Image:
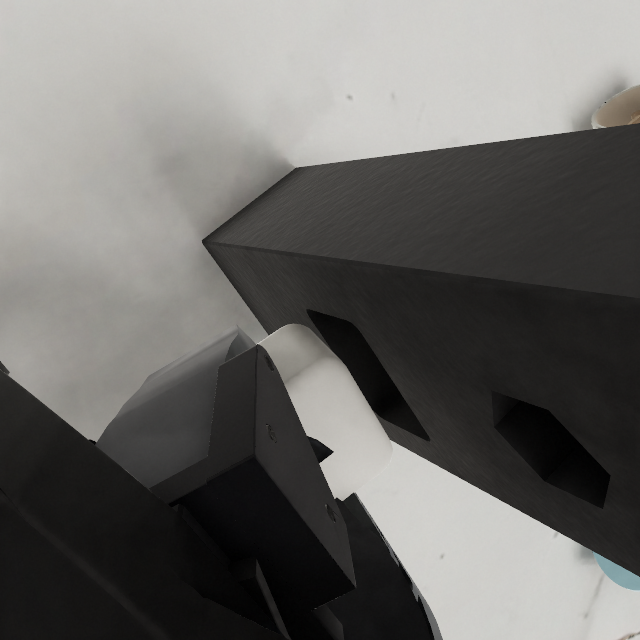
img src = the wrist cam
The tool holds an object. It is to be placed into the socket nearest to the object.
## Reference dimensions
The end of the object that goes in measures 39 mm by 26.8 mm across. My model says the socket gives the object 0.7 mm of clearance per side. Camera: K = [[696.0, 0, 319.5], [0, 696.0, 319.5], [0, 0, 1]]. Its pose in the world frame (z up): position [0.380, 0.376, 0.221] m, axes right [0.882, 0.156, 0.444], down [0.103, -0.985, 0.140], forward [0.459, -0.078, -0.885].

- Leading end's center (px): x=351, y=385
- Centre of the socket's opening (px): x=366, y=374
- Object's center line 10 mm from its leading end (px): x=319, y=408
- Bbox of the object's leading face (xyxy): [303, 317, 400, 454]
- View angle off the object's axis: 84°
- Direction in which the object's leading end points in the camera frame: [0.81, -0.57, 0.12]
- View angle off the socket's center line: 75°
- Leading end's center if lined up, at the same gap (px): x=352, y=387
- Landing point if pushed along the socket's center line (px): x=365, y=372

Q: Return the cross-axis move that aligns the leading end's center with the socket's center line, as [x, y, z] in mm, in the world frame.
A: [0.6, -0.6, -0.3]

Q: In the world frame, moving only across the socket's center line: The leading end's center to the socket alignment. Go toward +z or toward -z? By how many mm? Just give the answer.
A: -z, 0.3 mm

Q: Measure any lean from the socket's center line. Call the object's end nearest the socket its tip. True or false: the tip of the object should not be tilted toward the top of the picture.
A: False

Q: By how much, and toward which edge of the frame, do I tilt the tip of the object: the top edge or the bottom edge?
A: 7° toward the top edge

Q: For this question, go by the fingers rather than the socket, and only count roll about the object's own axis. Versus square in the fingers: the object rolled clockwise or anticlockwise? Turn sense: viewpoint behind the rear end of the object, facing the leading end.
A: Clockwise

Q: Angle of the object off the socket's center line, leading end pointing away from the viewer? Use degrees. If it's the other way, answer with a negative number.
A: -8

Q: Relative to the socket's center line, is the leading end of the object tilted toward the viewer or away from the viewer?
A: Toward

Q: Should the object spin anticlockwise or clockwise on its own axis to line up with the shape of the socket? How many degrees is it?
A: Anticlockwise, 8°

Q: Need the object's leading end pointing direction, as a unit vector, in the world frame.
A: [0.72, 0.68, 0.17]

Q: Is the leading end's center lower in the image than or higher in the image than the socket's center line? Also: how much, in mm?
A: Higher, 0.6 mm

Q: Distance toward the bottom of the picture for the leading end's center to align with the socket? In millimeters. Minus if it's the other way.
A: 0.6
